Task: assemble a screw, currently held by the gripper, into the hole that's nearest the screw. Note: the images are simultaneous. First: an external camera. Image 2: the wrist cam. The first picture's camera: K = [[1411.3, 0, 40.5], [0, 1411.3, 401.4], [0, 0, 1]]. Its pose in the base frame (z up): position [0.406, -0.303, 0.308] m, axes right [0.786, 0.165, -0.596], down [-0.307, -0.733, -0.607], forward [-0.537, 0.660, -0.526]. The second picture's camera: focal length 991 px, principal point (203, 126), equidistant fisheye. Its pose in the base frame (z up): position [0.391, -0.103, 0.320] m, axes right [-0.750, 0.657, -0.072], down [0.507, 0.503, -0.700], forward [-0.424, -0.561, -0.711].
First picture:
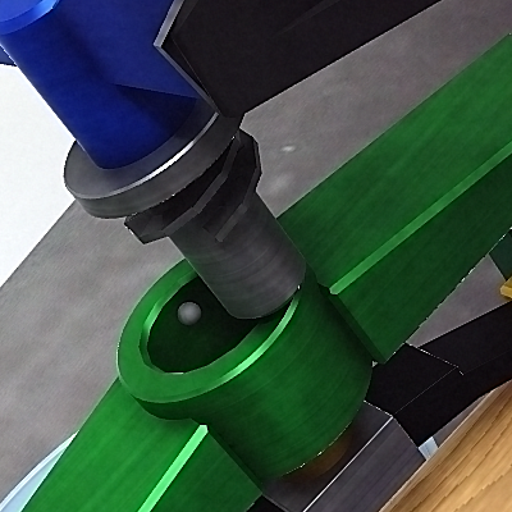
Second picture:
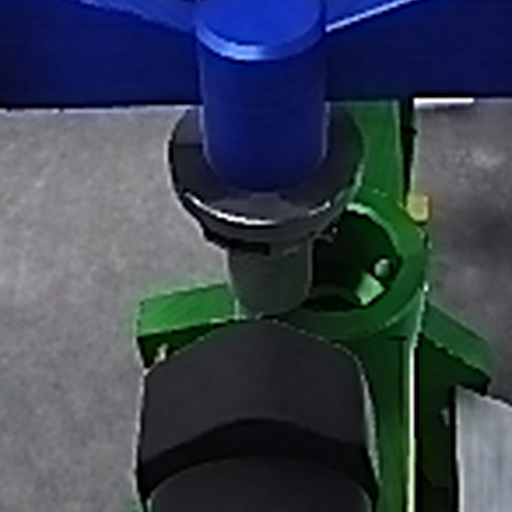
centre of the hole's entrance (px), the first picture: (205, 312)
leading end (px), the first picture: (270, 291)
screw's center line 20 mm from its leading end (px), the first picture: (189, 184)
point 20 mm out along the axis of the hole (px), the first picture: (121, 213)
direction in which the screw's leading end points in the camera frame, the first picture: [0.59, 0.62, 0.52]
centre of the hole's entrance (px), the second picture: (330, 254)
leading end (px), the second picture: (270, 285)
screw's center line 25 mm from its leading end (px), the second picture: (266, 173)
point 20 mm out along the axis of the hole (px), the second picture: (334, 164)
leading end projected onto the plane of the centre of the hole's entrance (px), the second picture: (270, 288)
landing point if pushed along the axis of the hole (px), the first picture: (273, 294)
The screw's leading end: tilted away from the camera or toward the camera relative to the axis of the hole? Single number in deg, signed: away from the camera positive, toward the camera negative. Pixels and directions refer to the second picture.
1
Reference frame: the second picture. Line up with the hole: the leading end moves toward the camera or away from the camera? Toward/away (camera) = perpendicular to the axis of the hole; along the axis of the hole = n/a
away
